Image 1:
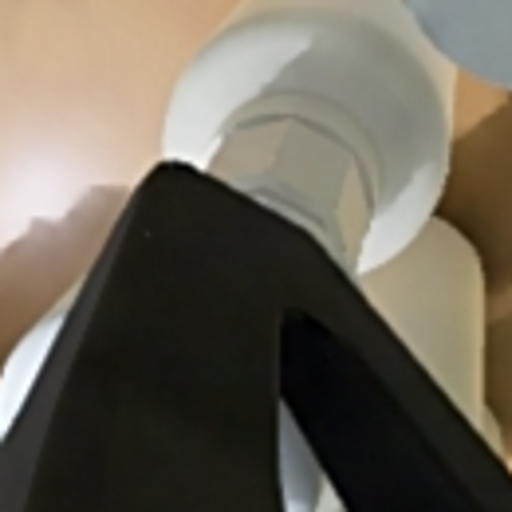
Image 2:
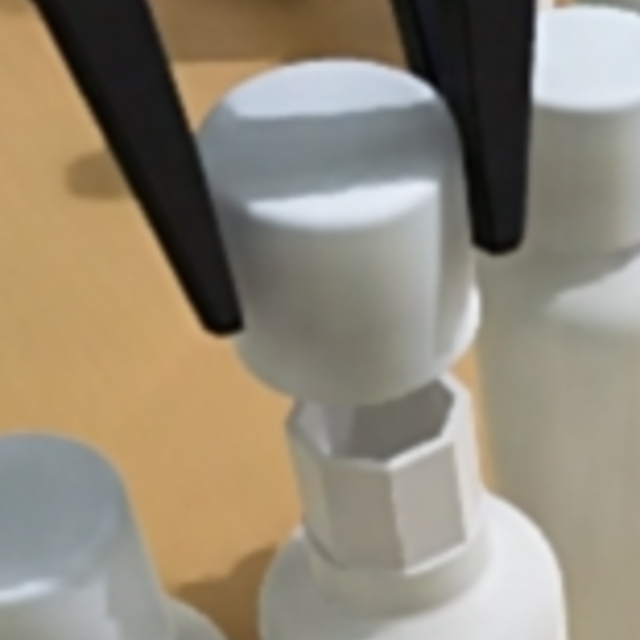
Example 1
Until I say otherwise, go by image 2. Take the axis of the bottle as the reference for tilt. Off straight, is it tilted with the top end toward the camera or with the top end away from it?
Top toward
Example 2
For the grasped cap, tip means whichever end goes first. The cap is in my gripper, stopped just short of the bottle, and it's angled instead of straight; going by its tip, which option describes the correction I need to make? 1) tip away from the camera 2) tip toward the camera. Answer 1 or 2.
2
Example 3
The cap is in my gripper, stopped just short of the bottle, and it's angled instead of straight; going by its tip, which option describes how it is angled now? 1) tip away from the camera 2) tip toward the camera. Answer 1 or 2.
1
